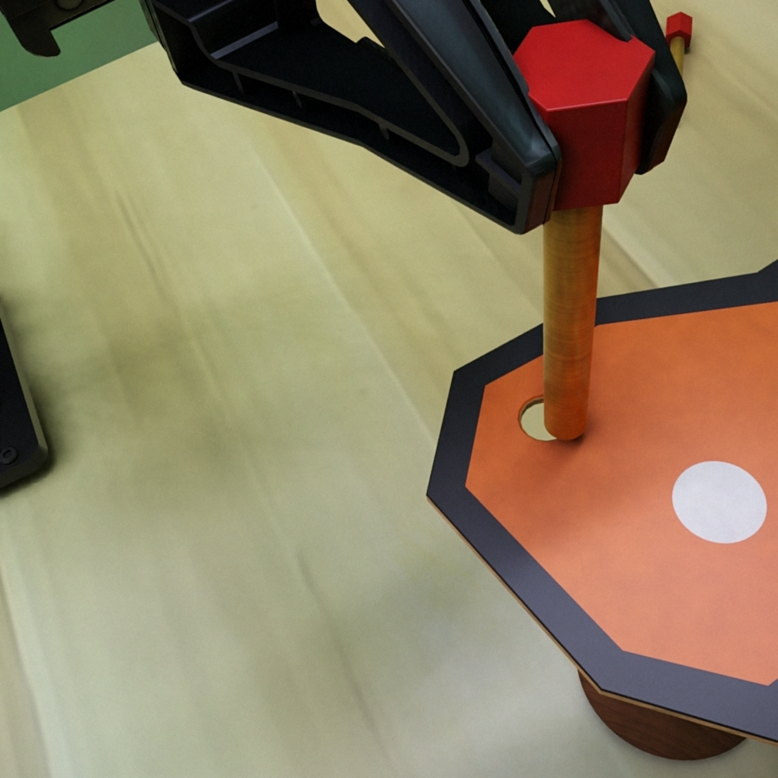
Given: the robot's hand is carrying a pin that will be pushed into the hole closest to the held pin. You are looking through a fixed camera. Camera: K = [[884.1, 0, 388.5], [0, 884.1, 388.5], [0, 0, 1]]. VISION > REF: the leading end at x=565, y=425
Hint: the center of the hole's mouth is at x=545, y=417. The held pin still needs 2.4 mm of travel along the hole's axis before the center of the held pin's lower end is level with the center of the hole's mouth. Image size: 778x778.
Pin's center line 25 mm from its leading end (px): x=567, y=350
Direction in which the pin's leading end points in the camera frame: [0.15, 0.53, 0.83]
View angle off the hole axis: 30 deg
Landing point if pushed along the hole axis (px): x=564, y=431
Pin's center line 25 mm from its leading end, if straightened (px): x=568, y=350

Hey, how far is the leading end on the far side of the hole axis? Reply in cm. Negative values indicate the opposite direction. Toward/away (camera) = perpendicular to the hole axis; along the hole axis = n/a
-0.3

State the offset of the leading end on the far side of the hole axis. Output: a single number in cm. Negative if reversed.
-0.3

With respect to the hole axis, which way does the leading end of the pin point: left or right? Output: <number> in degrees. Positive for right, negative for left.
0

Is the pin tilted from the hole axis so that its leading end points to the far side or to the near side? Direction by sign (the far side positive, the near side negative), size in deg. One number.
0
